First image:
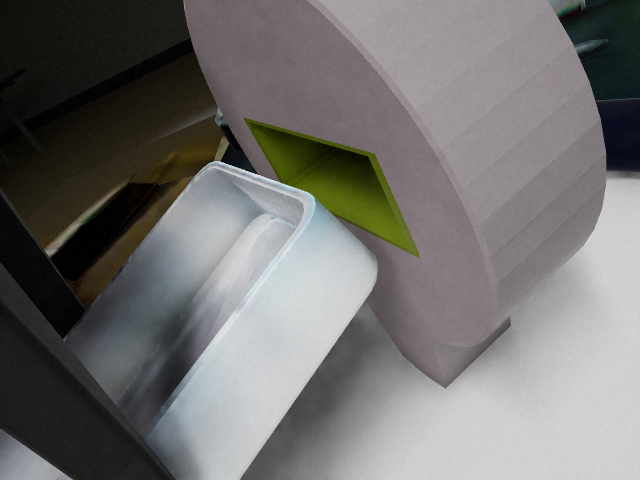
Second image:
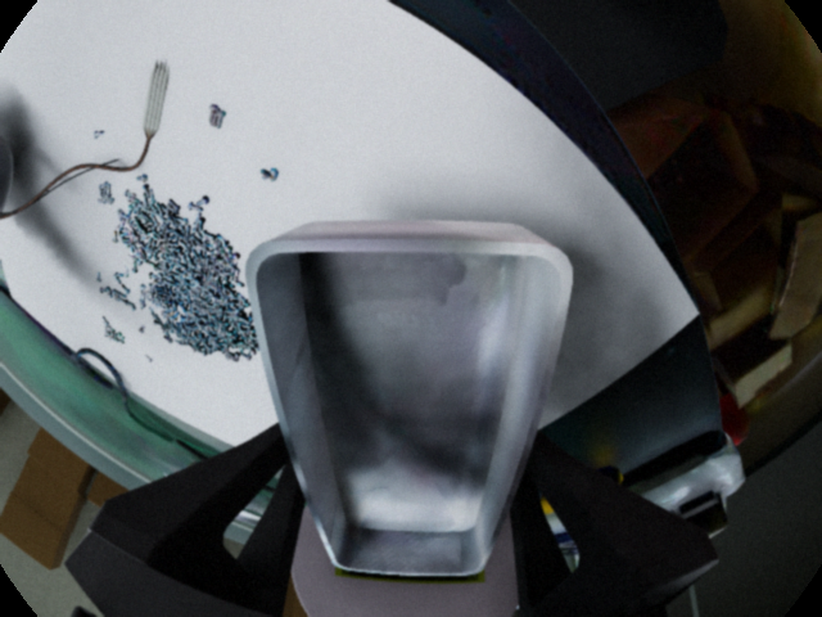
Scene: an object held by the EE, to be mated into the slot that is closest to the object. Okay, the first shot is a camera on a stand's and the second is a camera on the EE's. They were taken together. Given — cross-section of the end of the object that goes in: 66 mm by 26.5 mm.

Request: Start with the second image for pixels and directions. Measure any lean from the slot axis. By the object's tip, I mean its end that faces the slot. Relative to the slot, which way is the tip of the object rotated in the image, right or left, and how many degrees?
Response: Right, 3 degrees
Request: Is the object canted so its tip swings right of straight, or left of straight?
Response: Right
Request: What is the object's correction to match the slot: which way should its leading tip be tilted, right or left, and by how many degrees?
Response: Left, 3 degrees
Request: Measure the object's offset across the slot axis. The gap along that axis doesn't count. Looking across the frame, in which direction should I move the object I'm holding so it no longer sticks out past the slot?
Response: To the right.
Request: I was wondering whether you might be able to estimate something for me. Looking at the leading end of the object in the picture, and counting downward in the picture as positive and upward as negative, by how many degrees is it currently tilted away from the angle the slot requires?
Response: +16°
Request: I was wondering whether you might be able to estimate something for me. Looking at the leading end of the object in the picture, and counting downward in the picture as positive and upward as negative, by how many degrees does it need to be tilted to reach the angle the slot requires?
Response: -16°
